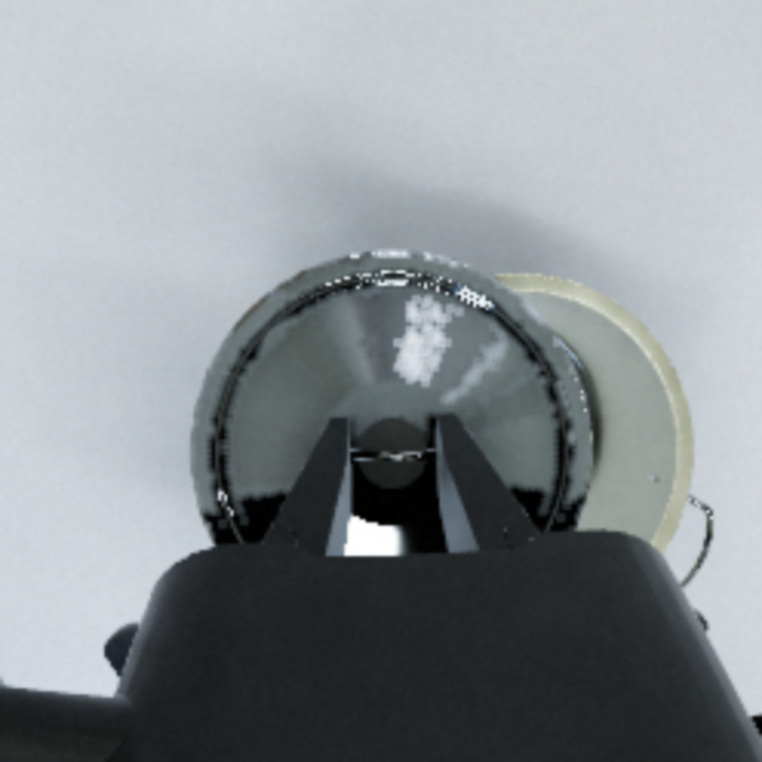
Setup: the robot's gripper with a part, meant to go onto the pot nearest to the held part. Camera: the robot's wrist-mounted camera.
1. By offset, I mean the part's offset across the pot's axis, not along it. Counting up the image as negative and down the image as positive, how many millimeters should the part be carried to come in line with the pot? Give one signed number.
+4.3 mm
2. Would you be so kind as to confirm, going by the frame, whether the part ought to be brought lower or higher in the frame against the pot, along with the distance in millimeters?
Lower, 4.3 mm
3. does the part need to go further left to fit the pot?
no
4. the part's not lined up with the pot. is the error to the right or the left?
to the left
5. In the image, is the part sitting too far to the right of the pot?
No
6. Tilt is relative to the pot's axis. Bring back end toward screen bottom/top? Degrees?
Toward screen bottom, 5°
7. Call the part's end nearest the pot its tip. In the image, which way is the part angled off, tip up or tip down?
Tip down
